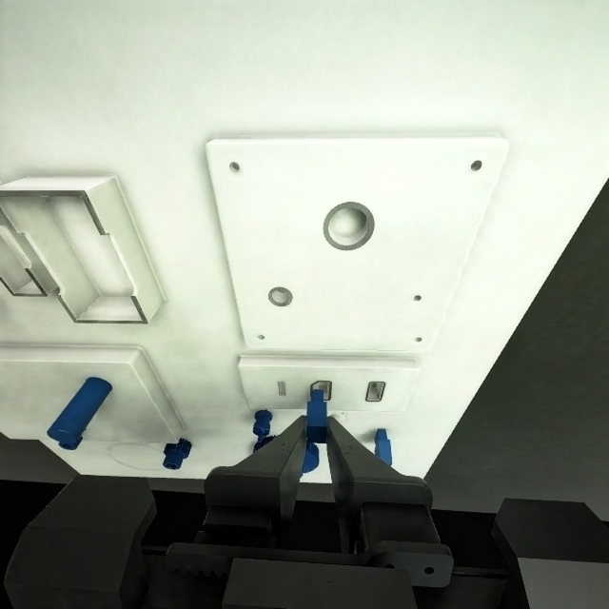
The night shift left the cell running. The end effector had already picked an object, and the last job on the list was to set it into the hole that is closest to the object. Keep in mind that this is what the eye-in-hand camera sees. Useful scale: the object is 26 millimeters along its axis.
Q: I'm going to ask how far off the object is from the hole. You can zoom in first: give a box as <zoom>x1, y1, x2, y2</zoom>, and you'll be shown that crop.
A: <zoom>270, 370, 370, 470</zoom>
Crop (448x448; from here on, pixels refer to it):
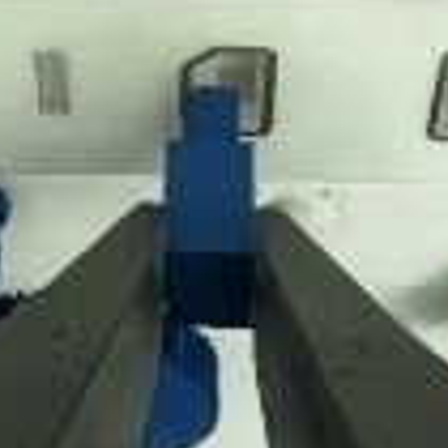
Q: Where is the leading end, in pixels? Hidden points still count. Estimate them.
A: (212, 118)
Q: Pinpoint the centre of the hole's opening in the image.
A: (227, 93)
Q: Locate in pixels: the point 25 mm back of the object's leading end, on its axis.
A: (208, 283)
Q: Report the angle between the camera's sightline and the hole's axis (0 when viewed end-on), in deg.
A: 55°
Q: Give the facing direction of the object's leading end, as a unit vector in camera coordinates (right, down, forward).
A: [0.05, -0.63, 0.77]
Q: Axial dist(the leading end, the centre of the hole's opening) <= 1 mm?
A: no
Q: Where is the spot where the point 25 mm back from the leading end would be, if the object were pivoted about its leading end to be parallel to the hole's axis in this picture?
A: (212, 281)
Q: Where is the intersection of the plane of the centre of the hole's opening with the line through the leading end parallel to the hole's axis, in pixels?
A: (212, 86)
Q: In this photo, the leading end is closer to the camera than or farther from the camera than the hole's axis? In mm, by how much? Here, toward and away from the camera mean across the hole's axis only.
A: closer, 1.6 mm
